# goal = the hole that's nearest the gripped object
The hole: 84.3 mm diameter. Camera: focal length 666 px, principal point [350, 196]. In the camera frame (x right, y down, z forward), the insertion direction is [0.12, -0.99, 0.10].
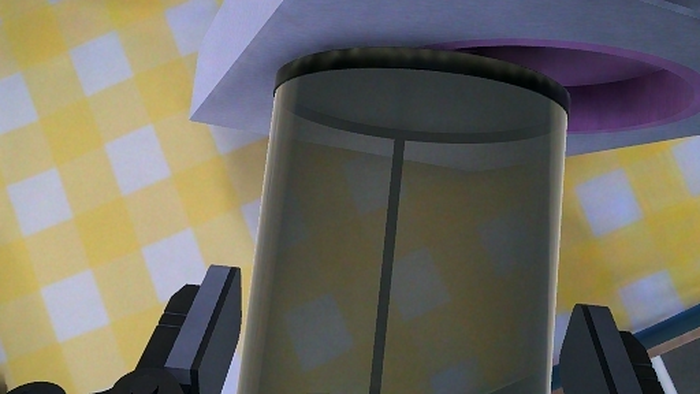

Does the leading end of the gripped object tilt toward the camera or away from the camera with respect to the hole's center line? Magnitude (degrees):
0 degrees
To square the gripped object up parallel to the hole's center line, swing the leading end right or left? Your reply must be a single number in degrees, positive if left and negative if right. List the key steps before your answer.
Leading end at [419, 96]
50 mm back along its center line: [402, 271]
If it were straight, that would be at [400, 271]
The difference has a component of 2.2 px right
At about 3.61 px/mm, that's 2.2 / 3.61 = 0.6 mm
Its tail end leans asin(0.6 / 50) = 1° that way, so its leading end points left
Answer: -1
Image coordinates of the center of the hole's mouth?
[526, 97]
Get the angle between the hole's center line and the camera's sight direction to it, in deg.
75 degrees
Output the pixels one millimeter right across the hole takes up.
3.7
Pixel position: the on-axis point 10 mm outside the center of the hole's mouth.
[522, 132]
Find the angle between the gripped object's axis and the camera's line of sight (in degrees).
75 degrees
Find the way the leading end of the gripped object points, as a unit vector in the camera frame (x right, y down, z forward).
[0.10, -0.99, 0.11]
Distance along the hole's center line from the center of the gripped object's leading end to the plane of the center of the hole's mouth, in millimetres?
2.4 mm
